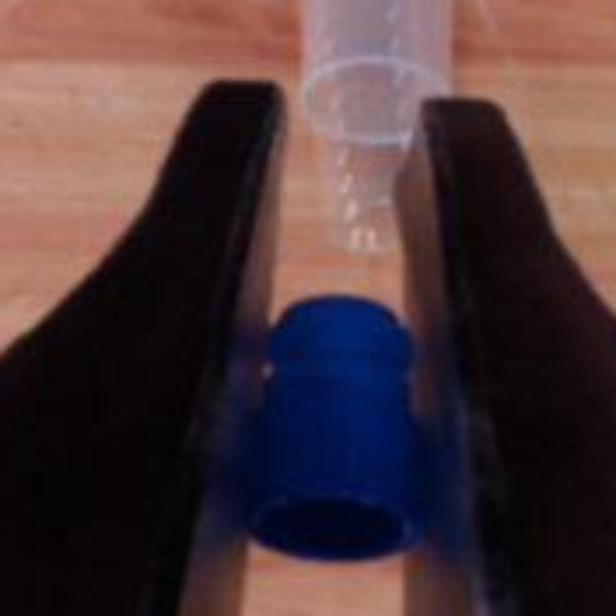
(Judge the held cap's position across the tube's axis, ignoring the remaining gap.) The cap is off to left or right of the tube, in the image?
Left
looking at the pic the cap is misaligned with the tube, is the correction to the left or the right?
to the right
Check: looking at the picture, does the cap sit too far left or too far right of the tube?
Too far left
